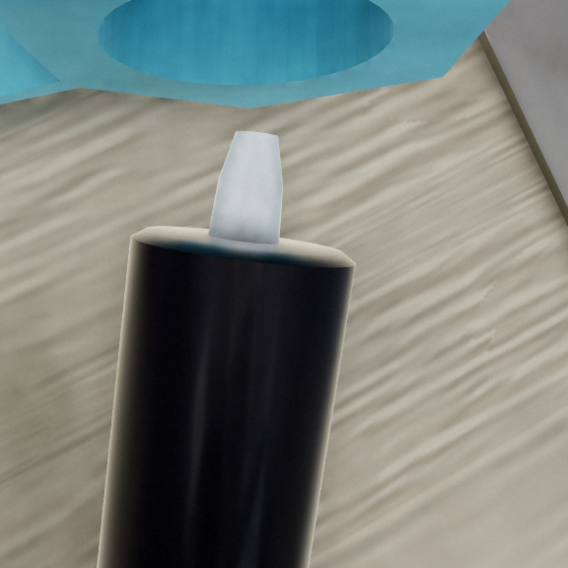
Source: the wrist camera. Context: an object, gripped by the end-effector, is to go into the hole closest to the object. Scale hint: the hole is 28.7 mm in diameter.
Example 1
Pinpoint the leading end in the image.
(256, 133)
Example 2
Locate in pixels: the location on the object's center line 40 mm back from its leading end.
(210, 493)
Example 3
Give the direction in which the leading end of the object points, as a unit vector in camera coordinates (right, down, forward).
[0.11, -0.98, -0.15]
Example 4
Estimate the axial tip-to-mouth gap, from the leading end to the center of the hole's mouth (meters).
0.0084 m
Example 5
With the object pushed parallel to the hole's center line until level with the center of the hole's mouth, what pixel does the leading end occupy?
(258, 52)
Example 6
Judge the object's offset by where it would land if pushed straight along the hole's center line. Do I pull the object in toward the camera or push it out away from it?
Pull it in toward the camera, 2.8 mm.
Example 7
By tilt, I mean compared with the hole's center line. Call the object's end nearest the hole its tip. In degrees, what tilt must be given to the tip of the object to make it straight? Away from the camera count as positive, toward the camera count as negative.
+7°
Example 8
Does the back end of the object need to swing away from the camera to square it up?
No
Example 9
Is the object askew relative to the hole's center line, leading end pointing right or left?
right
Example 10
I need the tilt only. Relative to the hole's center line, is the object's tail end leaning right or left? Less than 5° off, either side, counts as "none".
left
